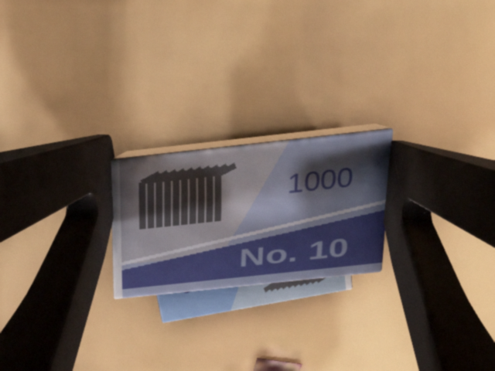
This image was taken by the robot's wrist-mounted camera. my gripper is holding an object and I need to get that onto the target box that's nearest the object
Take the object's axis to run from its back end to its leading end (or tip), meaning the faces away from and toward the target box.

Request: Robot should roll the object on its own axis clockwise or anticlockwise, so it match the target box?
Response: anticlockwise
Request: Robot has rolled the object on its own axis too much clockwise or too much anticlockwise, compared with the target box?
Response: clockwise
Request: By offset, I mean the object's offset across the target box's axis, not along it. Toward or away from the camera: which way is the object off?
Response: Toward the camera
